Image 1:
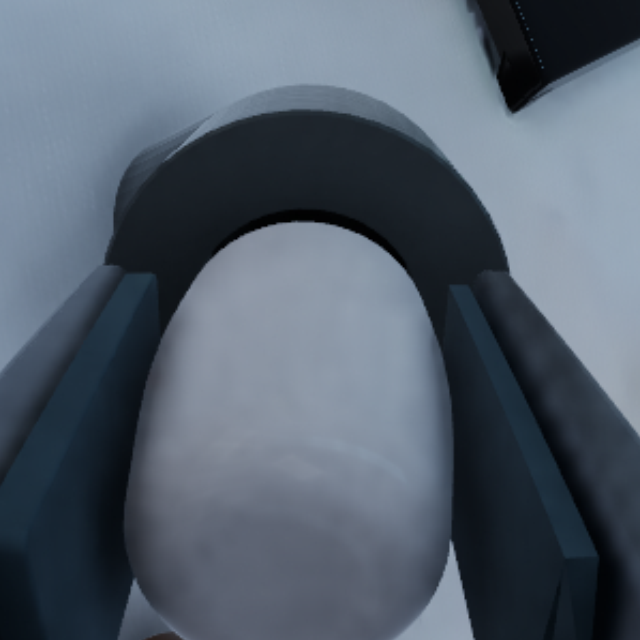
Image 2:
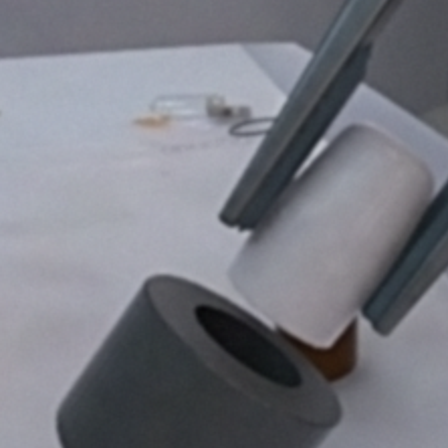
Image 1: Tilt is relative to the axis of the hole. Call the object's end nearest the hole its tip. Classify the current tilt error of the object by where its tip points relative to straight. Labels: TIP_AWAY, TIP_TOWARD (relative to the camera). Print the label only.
TIP_AWAY
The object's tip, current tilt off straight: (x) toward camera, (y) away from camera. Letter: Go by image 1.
y
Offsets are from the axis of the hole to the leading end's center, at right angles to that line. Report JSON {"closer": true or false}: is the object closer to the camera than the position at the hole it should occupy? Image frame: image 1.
{"closer": true}
